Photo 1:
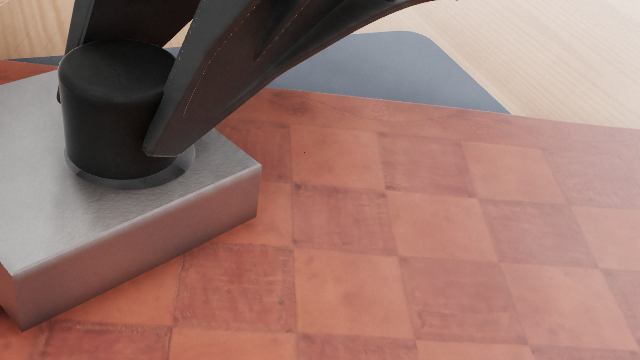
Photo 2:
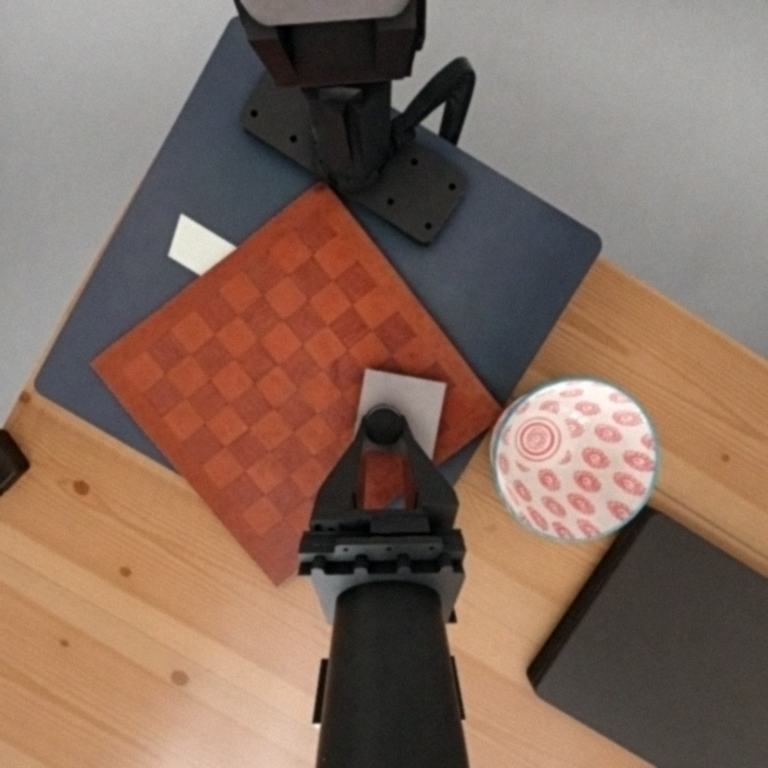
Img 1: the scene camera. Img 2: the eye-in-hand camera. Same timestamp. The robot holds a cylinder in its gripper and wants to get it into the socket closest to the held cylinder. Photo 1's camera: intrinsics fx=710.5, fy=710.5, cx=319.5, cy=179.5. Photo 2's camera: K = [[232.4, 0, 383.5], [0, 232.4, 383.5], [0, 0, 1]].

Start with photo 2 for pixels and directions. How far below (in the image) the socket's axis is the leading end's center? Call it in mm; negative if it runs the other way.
-1.9

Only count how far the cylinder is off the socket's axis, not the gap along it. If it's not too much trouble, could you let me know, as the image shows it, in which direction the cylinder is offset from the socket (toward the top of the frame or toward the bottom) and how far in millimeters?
Toward the top of the frame, 1.9 mm
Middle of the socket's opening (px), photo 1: [131, 150]
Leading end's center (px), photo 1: [124, 146]
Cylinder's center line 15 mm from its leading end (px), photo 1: [122, 97]
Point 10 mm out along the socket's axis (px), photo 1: [130, 118]
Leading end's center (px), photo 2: [383, 421]
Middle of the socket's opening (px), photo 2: [383, 423]
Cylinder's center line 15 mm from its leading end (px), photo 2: [383, 425]
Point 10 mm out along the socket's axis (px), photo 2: [383, 425]
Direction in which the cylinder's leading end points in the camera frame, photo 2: [0.00, -0.04, 1.00]
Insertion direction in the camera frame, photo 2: [0.00, -0.04, 1.00]
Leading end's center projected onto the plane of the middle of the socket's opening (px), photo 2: [383, 421]
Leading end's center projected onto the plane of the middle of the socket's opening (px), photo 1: [124, 152]
